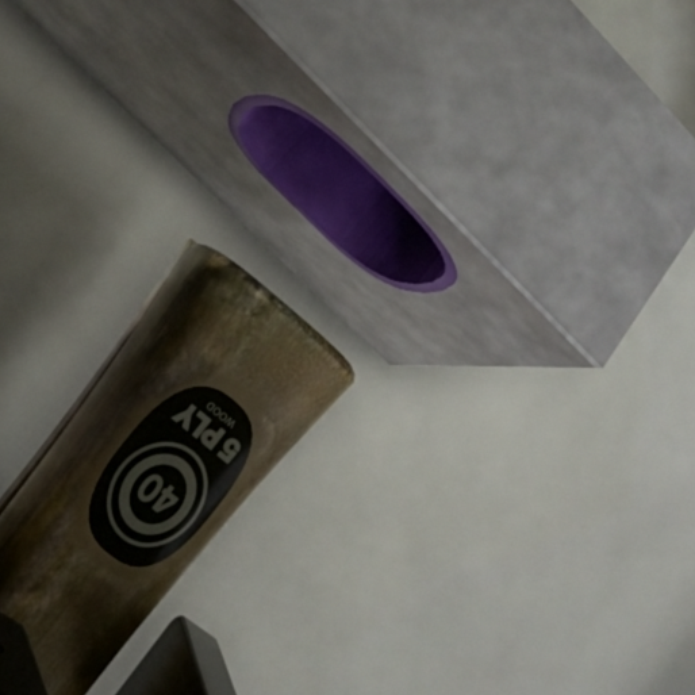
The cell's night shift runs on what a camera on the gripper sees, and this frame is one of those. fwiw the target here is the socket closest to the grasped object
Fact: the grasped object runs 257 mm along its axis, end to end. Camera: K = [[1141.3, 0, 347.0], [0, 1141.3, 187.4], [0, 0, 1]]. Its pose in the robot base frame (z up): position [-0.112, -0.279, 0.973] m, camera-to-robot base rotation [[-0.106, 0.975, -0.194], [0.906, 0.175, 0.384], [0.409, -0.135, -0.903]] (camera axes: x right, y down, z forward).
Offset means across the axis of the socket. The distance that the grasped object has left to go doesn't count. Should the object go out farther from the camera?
No
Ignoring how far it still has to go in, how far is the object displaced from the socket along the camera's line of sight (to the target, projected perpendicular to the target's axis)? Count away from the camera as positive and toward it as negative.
+4.5 mm
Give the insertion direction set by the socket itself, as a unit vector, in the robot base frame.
[-0.83, 0.56, 0.00]
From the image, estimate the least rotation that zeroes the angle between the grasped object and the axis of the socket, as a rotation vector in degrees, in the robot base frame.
[-3, -5, -1]
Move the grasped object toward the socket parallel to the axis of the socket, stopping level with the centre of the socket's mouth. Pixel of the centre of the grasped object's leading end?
(346, 218)
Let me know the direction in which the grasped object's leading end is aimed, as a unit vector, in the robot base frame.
[-0.84, 0.54, 0.10]
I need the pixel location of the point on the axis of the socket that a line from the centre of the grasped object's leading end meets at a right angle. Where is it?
(264, 288)
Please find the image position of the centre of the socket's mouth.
(338, 198)
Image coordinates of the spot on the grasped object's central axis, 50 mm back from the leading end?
(49, 576)
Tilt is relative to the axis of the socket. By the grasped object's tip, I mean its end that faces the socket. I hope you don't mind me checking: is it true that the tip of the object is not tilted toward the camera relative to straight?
No
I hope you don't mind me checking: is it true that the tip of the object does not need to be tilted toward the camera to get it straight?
Yes
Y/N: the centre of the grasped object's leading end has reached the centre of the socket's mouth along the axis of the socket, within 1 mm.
no
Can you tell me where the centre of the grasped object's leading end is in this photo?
(273, 305)
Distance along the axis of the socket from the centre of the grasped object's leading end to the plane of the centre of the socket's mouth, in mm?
18.8 mm
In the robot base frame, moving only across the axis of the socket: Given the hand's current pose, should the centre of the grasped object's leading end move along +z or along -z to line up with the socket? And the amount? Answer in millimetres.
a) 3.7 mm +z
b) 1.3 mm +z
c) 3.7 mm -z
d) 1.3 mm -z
a
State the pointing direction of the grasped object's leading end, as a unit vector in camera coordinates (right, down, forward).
[0.62, -0.74, 0.28]
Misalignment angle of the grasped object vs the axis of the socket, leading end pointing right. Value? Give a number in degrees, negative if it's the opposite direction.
0.0
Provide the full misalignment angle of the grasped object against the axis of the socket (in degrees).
5.8 degrees
